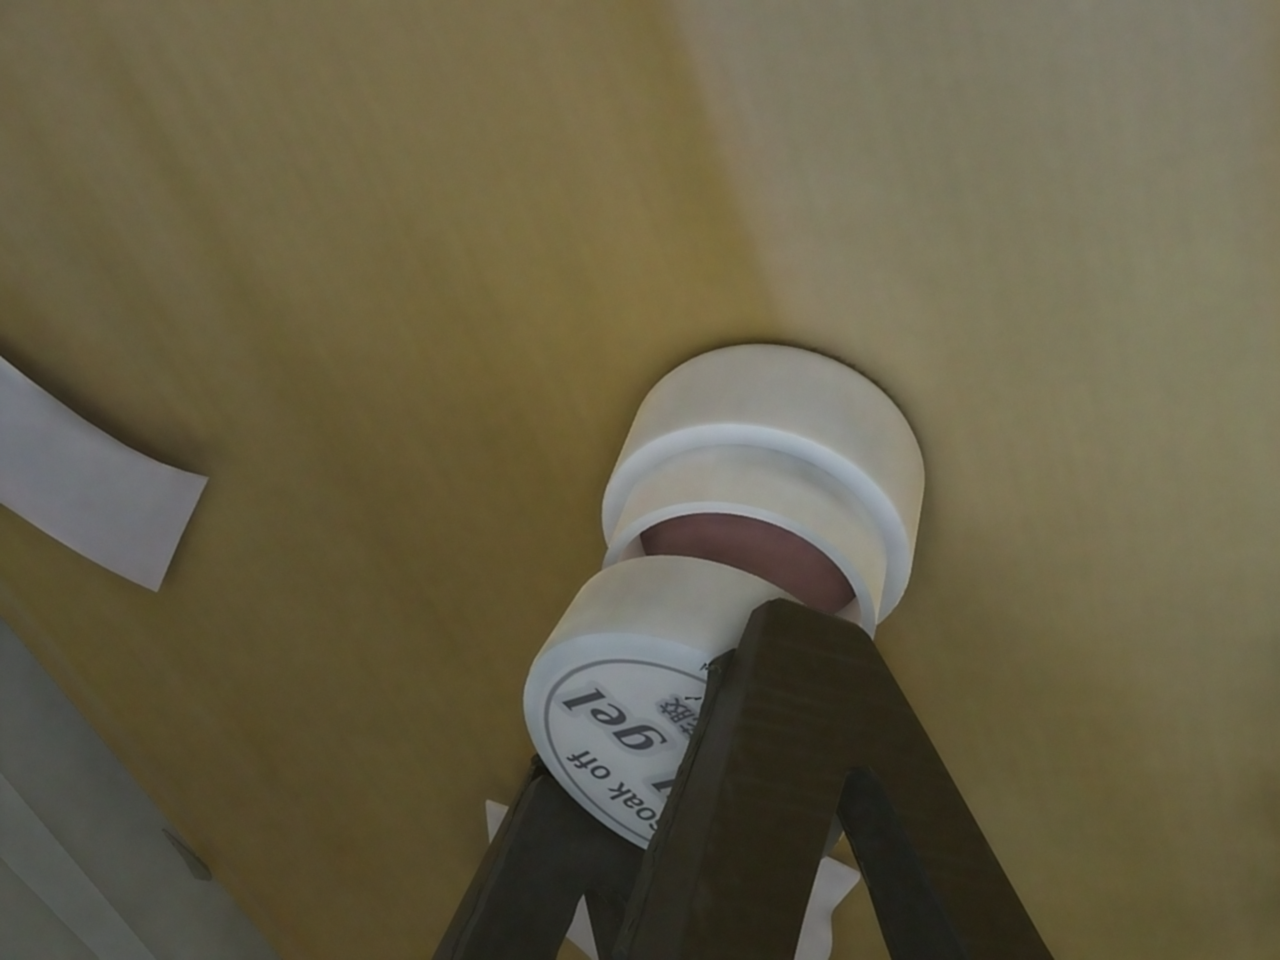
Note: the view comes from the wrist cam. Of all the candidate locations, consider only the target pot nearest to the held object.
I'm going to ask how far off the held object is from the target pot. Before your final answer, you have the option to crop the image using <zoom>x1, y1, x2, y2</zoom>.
<zoom>480, 410, 1010, 940</zoom>
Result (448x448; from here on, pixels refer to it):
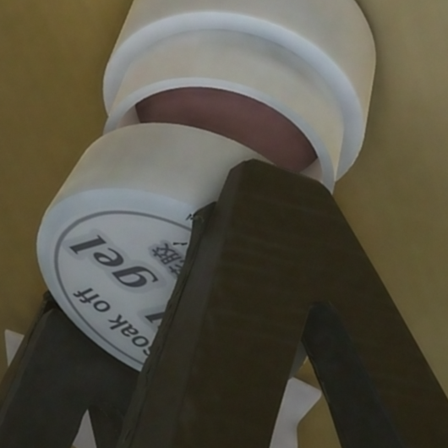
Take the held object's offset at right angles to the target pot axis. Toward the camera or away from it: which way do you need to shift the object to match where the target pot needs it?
Toward
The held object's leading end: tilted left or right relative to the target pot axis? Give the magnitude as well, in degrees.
right, 9°
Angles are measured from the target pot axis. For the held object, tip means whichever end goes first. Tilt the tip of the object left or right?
Left
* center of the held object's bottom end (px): (202, 230)
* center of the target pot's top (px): (215, 166)
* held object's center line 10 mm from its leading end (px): (170, 292)
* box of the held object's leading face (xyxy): [74, 121, 340, 328]
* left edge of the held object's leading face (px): (75, 175)
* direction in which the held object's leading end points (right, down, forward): [0.40, -0.60, 0.69]
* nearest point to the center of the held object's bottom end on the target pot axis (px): (201, 216)
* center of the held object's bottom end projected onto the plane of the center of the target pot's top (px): (216, 180)
